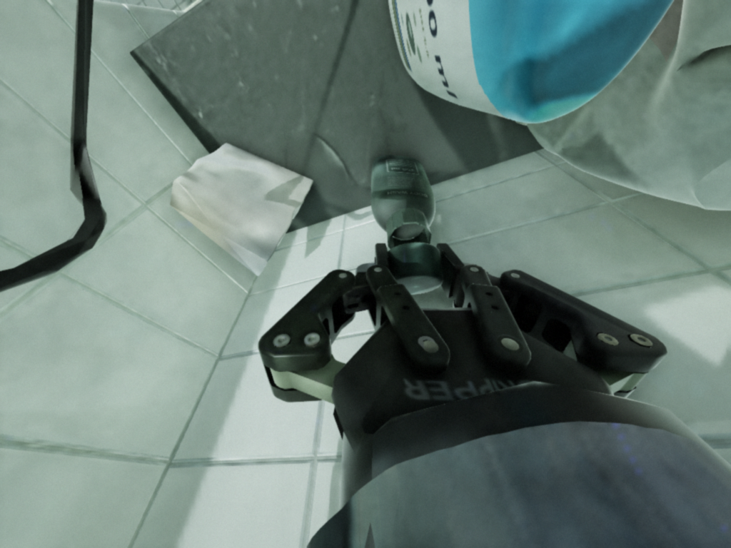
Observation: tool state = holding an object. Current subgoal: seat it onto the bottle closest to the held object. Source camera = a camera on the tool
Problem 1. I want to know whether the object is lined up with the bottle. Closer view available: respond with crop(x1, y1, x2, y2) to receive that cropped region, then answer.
crop(340, 210, 450, 320)
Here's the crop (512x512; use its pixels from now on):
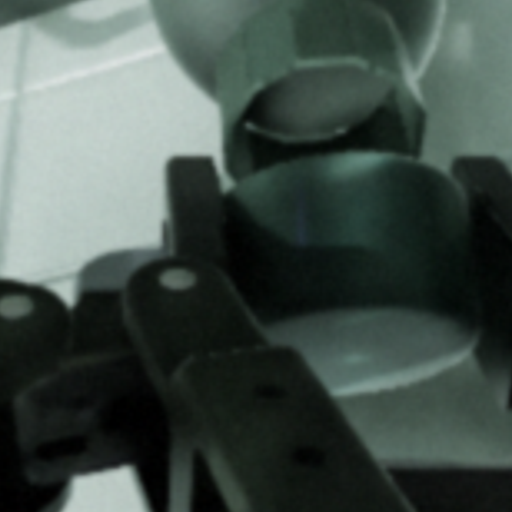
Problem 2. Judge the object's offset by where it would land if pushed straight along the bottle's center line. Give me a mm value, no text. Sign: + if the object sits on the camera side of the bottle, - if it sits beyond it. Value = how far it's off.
1.8
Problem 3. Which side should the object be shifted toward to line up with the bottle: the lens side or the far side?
the far side
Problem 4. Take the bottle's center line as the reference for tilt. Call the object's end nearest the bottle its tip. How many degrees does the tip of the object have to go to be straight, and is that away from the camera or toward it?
18°, away from the camera
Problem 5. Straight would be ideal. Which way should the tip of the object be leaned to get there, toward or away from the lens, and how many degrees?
Away from the lens, 18°
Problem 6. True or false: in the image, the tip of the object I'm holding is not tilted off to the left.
True
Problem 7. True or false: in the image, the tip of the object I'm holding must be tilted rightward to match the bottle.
False
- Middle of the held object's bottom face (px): (333, 210)
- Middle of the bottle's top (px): (322, 142)
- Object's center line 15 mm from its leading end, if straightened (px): (347, 281)
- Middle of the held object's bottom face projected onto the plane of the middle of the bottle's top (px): (319, 134)
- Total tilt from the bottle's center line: 19 degrees
